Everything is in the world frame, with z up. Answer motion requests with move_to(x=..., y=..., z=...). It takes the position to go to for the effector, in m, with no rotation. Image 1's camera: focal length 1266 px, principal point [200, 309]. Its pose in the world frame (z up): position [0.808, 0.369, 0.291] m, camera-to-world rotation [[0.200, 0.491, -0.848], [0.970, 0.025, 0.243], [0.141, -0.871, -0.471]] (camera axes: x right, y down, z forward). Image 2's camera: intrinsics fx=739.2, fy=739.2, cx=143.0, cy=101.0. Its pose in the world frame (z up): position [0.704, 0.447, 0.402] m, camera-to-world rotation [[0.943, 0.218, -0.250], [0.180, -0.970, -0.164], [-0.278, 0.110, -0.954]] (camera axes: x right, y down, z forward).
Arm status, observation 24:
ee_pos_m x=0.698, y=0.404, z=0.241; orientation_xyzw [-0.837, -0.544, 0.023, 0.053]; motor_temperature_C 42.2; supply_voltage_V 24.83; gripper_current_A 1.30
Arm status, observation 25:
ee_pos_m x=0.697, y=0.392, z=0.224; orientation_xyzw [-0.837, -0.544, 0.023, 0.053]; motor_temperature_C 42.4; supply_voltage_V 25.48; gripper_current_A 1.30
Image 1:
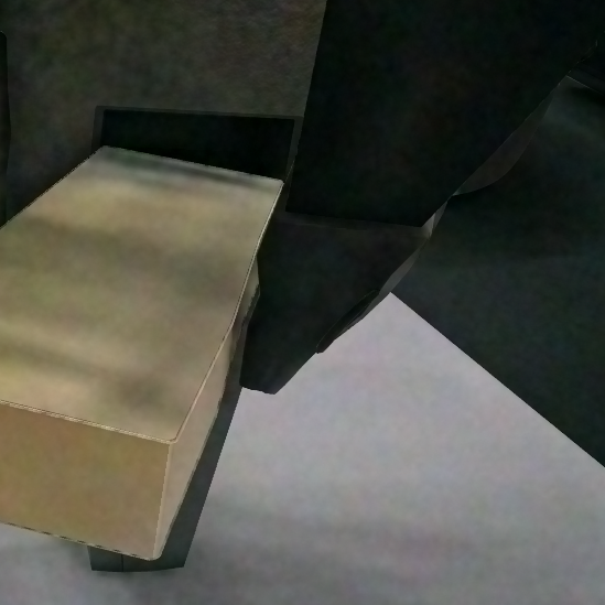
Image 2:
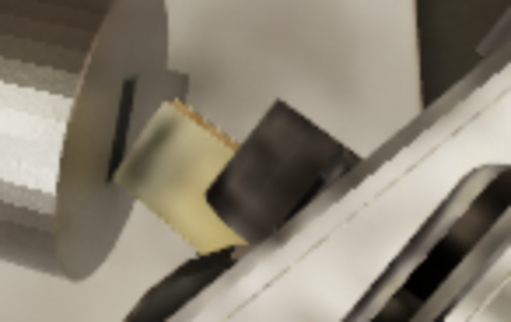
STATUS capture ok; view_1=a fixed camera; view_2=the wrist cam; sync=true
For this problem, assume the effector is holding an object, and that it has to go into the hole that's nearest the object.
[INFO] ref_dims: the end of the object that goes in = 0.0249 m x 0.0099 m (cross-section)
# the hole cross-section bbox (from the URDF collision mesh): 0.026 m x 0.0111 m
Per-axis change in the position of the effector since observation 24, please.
x=-0.001, y=-0.012, z=-0.017

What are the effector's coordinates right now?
x=0.697, y=0.392, z=0.224

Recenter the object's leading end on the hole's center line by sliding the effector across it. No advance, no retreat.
move_to(x=0.697, y=0.394, z=0.228)
